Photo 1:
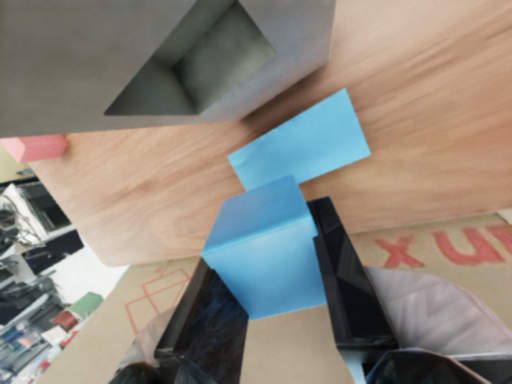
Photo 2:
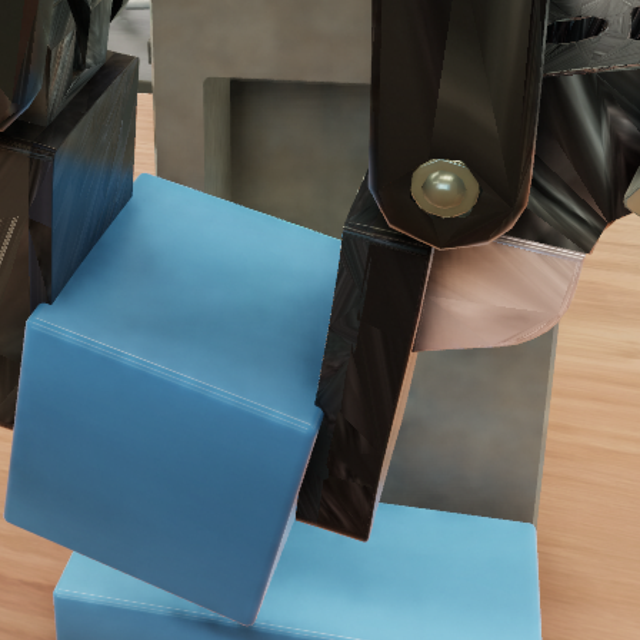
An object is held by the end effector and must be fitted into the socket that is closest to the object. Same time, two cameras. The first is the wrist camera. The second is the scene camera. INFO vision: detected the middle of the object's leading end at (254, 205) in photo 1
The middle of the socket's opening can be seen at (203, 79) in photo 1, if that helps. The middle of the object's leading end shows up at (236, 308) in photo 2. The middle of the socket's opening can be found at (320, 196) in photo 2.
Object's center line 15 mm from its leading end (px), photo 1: (272, 241)
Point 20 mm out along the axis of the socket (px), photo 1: (241, 152)
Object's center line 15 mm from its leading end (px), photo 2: (193, 387)
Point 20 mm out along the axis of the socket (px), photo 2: (297, 254)
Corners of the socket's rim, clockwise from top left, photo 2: (202, 75), (450, 87), (435, 314), (206, 292)
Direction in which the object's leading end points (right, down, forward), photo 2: [0.38, -0.49, 0.79]
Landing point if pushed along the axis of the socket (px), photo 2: (287, 195)
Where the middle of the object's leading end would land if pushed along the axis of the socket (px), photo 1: (191, 90)

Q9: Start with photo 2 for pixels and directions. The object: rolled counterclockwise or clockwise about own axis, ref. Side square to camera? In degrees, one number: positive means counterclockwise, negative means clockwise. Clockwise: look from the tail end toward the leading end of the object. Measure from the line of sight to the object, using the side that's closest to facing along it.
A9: 11.2

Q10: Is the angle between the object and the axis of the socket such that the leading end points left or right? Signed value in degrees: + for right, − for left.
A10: 3.0

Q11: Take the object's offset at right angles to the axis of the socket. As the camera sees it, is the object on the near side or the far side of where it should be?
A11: the far side

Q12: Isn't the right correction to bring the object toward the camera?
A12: Yes

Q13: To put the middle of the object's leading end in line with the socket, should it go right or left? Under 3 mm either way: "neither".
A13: Right

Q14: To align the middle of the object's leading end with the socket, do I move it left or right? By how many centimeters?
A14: 0.44 cm right

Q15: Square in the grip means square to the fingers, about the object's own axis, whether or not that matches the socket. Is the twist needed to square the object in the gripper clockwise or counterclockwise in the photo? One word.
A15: counterclockwise

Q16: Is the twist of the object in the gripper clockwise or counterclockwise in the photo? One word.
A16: clockwise

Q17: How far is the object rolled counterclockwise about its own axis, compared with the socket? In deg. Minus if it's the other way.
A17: -13.9

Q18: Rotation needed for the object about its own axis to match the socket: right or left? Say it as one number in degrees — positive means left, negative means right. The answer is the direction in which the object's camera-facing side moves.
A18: 13.9

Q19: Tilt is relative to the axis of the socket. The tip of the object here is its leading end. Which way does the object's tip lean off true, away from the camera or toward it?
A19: Toward
